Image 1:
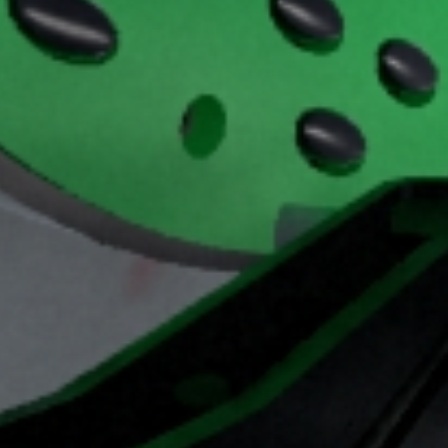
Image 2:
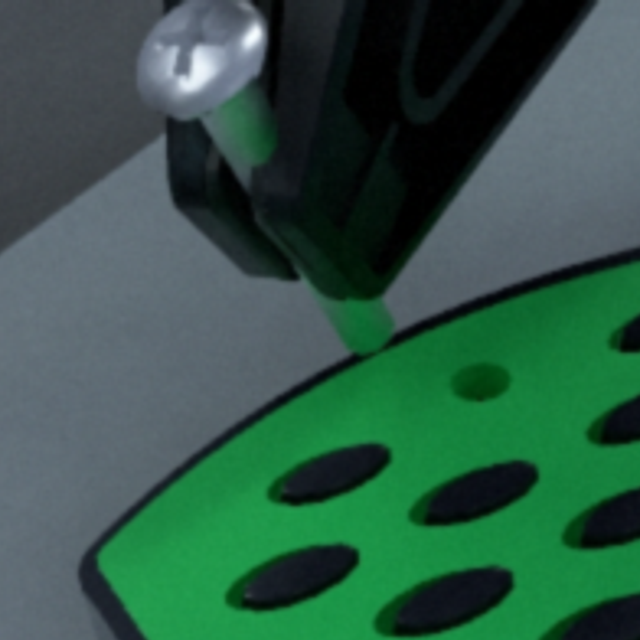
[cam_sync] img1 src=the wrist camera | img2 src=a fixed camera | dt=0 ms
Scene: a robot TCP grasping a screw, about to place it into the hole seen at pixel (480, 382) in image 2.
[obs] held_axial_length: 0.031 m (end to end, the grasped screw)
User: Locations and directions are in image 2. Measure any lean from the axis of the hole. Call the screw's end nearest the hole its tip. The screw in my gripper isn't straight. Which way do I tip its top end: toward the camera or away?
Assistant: Away from the camera.
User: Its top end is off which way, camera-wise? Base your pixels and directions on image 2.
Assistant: Toward the camera.
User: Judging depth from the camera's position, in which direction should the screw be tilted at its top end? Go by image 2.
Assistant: Away from the camera's position
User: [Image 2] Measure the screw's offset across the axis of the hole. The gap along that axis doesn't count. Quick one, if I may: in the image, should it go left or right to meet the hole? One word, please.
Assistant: right
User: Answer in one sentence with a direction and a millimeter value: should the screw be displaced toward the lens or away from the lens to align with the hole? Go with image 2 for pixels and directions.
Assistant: It should be displaced 1.8 mm toward the lens.
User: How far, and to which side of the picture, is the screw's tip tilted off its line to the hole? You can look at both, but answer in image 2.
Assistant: 14° to the right
